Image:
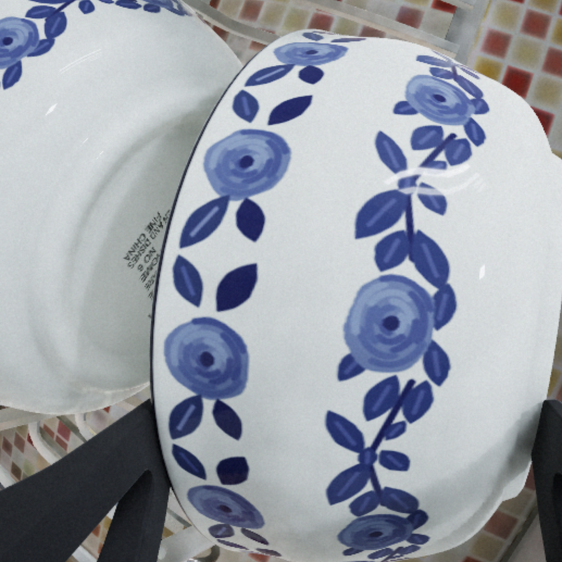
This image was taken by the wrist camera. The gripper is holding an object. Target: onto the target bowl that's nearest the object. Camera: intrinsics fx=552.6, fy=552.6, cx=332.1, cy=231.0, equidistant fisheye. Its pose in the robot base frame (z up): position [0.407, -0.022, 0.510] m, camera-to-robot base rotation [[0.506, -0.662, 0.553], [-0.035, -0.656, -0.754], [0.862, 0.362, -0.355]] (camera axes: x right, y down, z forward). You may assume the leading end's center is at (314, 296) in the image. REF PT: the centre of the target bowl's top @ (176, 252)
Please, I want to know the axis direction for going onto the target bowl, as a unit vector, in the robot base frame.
[0.00, 0.00, -1.00]
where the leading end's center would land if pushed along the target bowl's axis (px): (227, 254)
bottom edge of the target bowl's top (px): (109, 394)
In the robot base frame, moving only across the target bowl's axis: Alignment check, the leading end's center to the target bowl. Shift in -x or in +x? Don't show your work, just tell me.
-x
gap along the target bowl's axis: 33 mm
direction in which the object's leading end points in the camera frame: [-0.93, -0.10, 0.36]
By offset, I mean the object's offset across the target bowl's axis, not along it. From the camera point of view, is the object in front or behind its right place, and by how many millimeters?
Behind, 27 mm
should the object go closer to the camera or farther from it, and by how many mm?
closer to the camera, 27 mm
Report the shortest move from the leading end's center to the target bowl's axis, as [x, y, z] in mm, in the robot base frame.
[-18.2, 20.8, 0.0]
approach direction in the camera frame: [-0.86, -0.36, 0.36]
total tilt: 15°
